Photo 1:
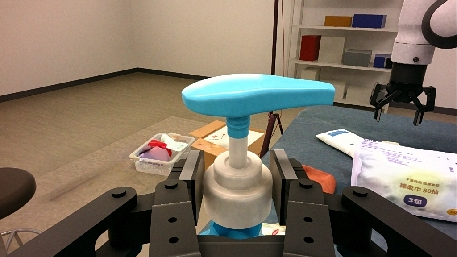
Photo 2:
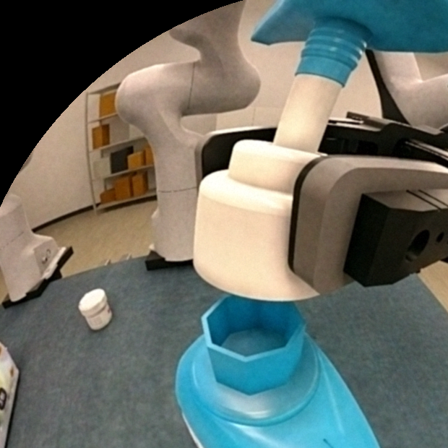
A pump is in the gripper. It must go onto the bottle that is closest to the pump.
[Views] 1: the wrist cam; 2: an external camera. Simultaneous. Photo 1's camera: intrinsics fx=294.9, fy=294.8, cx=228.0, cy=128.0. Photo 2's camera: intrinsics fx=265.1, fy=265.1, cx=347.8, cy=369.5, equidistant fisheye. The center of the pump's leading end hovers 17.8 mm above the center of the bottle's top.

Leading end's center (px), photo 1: (237, 203)
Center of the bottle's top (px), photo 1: (236, 224)
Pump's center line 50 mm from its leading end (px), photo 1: (238, 119)
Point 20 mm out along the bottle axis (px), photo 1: (237, 194)
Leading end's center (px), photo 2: (266, 258)
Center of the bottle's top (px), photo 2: (252, 319)
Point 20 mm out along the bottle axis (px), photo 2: (252, 255)
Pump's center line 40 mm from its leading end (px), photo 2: (314, 93)
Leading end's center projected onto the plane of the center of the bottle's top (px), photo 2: (264, 313)
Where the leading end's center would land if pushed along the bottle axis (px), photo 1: (236, 229)
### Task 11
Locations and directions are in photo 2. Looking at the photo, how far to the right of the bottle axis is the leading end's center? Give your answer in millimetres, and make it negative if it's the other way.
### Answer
+4
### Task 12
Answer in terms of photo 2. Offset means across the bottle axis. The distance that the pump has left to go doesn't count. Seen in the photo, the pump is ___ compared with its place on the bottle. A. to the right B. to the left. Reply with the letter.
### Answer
A
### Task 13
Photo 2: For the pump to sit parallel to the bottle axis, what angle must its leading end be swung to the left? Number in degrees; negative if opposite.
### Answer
-7
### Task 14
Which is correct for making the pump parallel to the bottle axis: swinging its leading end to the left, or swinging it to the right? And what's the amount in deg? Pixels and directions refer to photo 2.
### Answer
Right, 7 degrees
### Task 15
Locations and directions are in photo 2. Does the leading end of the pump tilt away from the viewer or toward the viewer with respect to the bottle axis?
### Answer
Toward
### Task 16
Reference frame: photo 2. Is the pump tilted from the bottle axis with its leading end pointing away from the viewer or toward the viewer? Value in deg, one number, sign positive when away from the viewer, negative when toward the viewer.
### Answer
-3
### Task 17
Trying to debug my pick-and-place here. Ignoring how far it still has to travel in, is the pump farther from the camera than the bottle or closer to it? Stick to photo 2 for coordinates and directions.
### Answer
Farther
